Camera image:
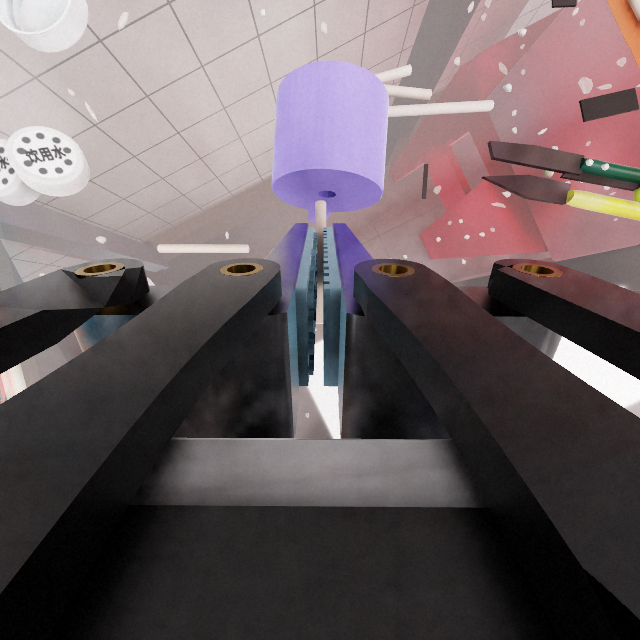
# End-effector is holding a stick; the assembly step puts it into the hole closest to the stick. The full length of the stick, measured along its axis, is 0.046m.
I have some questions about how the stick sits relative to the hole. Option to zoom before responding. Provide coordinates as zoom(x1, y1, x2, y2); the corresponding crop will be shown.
zoom(250, 180, 390, 320)
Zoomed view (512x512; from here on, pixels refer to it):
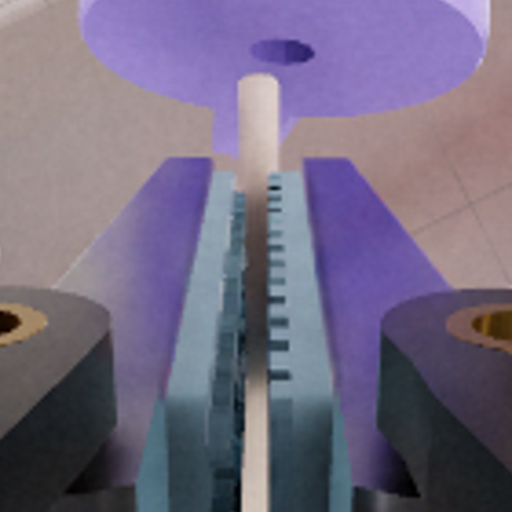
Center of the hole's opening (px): (281,52)
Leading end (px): (258,78)
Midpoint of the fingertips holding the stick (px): (257,288)
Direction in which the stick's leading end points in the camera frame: [0.00, -1.00, 0.01]
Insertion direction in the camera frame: [0.06, -1.00, -0.02]
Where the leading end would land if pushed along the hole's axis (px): (261,38)
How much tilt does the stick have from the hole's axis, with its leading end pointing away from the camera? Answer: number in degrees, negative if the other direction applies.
+2
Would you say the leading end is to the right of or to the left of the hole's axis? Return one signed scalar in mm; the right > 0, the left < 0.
-2.2
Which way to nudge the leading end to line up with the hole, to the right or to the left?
Right
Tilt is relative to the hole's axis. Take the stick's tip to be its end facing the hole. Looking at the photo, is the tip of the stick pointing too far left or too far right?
It's pointing too far left.
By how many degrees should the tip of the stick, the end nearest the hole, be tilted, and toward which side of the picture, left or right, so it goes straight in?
3° to the right
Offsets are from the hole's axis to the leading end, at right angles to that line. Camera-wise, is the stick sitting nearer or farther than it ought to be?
nearer
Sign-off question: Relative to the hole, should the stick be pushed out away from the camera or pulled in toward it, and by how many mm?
Out away from the camera, 3.3 mm
